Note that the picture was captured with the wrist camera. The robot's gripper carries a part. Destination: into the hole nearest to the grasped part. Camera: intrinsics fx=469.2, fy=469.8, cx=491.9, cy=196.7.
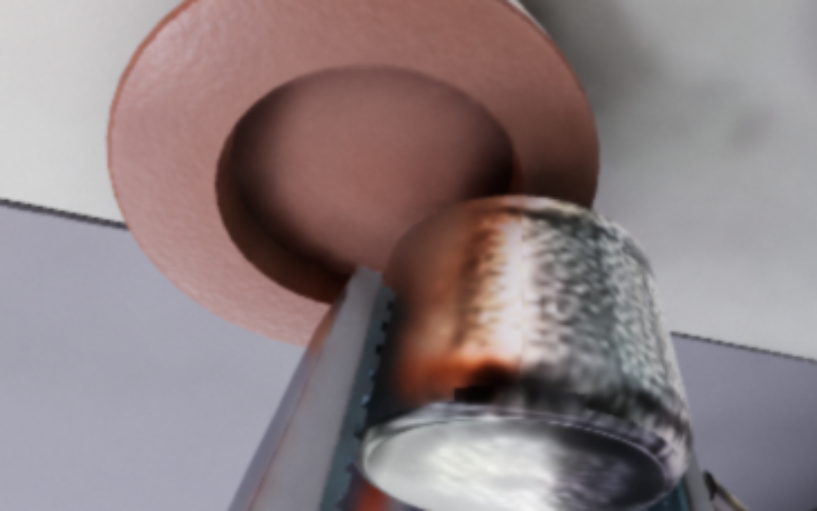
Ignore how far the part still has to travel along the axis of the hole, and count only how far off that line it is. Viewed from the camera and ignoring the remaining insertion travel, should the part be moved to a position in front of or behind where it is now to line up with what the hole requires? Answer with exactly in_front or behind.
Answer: in_front
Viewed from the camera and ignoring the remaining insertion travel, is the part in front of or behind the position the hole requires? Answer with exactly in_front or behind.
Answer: behind
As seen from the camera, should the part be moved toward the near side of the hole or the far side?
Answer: near
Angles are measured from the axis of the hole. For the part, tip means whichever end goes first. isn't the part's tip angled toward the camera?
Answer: yes
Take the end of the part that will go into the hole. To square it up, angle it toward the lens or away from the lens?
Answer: Away from the lens
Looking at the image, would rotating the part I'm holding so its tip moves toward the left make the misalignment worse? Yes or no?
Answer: No
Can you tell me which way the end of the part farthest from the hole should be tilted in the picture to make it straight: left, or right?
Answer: Right
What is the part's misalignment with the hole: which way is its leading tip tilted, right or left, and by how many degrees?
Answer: Right, 14 degrees
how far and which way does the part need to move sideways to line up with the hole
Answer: 28.0 mm left
